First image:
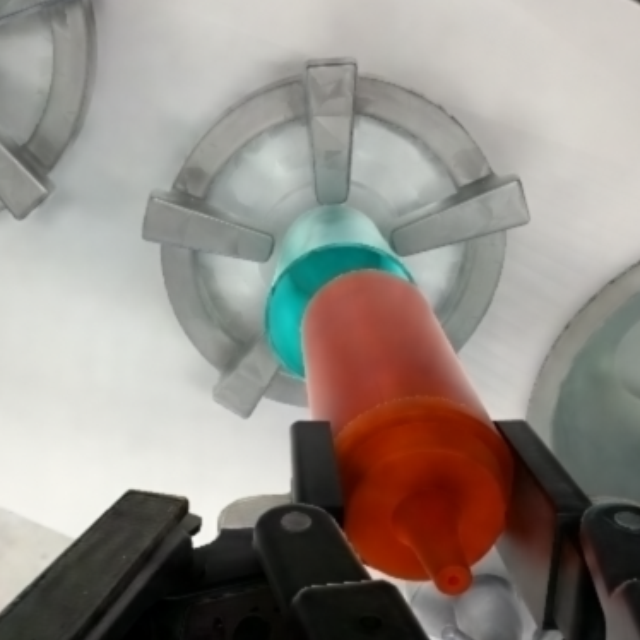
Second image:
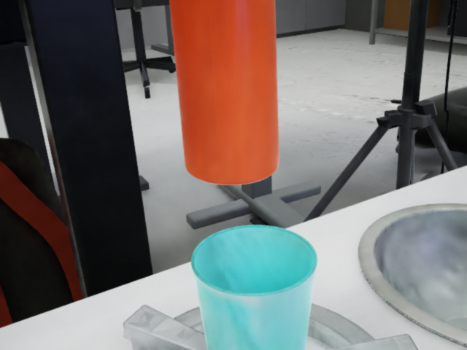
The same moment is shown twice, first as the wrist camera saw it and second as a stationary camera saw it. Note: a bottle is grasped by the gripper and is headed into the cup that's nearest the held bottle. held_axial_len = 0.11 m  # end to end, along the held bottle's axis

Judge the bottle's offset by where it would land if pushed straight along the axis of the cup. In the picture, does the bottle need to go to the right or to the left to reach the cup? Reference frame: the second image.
It needs to go to the right.
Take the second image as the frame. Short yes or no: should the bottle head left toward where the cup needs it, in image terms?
No
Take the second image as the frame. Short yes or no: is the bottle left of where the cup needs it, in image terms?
Yes
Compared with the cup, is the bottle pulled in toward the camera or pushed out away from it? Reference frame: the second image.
Pushed out
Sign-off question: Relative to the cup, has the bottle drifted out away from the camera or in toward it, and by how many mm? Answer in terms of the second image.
Out away from the camera, 8.5 mm
